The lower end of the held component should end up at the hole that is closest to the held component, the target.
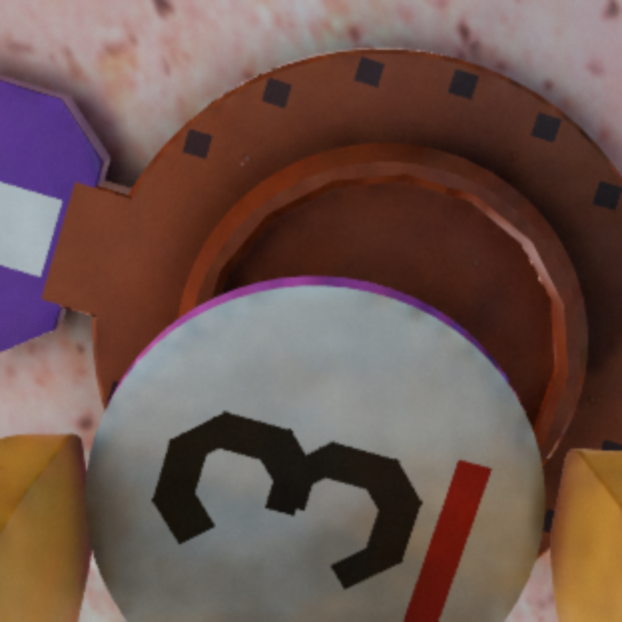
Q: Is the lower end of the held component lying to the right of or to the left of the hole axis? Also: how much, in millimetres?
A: 8.7 mm left
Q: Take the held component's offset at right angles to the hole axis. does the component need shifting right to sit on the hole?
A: yes
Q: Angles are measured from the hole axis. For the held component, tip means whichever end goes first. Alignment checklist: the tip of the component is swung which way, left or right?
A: right
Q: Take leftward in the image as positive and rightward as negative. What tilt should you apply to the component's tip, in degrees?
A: 1.6°
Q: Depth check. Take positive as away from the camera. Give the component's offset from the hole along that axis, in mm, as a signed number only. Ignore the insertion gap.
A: +1.3
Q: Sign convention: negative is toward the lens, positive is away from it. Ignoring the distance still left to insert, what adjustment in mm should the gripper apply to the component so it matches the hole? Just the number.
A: -1.3
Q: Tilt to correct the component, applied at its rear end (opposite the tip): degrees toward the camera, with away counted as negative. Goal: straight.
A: 3.4°
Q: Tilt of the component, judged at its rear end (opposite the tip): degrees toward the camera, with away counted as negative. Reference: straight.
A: -3.4°
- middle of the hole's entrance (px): (384, 356)
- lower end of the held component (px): (315, 488)
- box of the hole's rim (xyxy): [205, 180, 562, 527]
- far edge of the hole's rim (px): (405, 527)
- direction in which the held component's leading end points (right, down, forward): [0.01, -0.18, 0.98]
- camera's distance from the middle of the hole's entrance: 13.0 cm
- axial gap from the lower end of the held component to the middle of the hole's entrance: 30.6 mm
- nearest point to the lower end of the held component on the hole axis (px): (409, 463)
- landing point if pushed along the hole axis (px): (313, 376)
